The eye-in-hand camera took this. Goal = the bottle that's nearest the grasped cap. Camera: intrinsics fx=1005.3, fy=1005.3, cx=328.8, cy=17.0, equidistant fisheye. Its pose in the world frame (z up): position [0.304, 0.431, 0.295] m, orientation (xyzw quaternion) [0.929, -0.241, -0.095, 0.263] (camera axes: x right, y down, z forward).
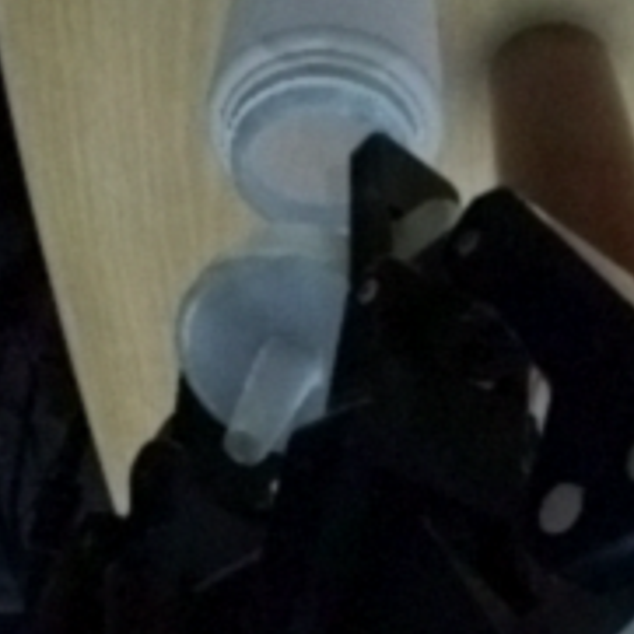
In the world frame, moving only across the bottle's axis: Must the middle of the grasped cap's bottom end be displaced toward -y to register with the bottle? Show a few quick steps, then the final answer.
Move to the right ≈ -0.1 mm, along [0.83, -0.56, 0.00]
Move away from the viewer ≈ -3.9 mm, along [-0.56, -0.83, 0.00]
y: -0.1 × -0.56 + -3.9 × -0.83 = 3.3 mm
Answer: no
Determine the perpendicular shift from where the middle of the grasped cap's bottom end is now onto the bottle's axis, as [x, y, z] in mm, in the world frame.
[2.1, 3.3, 0.0]
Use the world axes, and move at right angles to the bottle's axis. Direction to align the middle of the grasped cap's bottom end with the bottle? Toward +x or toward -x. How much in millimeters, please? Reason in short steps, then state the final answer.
Move to the right ≈ -0.1 mm, along [0.83, -0.56, 0.00]
Move away from the viewer ≈ -3.9 mm, along [-0.56, -0.83, 0.00]
x: -0.1 × 0.83 + -3.9 × -0.56 = 2.1 mm
Answer: 2.1 mm +x
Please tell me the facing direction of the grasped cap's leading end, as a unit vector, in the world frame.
[0.02, -0.37, -0.93]
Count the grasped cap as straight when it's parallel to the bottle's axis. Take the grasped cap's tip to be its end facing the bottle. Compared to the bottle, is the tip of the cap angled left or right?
Right.
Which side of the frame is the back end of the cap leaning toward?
Left
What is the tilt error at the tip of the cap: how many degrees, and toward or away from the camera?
17° away from the camera
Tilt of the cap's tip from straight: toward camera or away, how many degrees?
Away, 17°
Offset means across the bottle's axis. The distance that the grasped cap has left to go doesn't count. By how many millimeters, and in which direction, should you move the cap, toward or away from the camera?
3.9 mm toward the camera
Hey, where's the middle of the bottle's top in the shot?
(319, 174)
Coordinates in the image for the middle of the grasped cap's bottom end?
(307, 329)
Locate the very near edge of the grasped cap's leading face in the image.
(324, 226)
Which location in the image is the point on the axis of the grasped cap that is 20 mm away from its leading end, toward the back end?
(271, 395)
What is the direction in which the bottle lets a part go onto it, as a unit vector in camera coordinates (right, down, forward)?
[0.05, -0.54, 0.84]
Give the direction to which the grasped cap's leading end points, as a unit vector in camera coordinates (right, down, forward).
[0.25, -0.24, 0.94]
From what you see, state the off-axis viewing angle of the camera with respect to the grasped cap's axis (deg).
35
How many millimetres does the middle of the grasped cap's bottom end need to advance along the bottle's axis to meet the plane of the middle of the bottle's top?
35.1 mm
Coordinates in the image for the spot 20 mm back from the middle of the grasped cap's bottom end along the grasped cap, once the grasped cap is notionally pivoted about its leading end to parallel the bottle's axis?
(298, 426)
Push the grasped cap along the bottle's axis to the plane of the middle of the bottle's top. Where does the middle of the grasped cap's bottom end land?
(319, 189)
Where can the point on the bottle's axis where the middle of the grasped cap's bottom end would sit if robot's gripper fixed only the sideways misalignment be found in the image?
(307, 314)
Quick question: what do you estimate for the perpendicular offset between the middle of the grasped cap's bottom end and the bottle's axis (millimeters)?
3.9
